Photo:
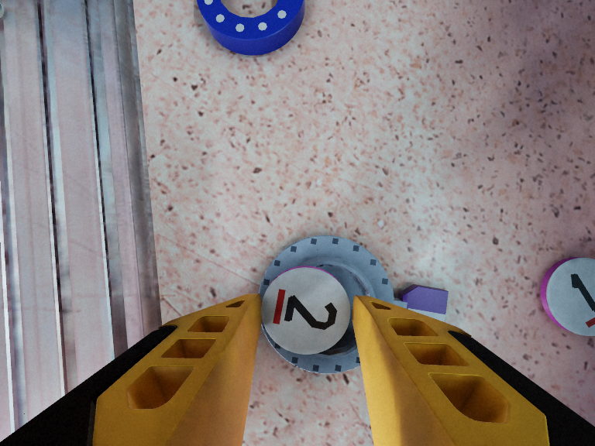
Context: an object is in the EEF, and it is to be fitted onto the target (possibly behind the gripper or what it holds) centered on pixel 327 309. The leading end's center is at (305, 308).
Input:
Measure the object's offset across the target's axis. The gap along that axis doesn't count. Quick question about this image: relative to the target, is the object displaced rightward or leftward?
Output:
It's displaced leftward.
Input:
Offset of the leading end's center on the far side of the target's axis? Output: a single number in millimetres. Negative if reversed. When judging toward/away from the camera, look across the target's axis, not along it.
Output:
-4.2
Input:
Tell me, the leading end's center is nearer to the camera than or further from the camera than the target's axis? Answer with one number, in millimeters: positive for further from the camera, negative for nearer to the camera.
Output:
-4.2
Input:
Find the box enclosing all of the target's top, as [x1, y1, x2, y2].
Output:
[279, 260, 375, 358]
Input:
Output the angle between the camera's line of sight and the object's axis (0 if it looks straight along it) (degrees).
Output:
26 degrees
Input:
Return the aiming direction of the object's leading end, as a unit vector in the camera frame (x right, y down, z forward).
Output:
[0.03, -0.05, 1.00]
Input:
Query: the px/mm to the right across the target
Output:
2.1
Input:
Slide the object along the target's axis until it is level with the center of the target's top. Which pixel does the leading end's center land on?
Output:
(305, 304)
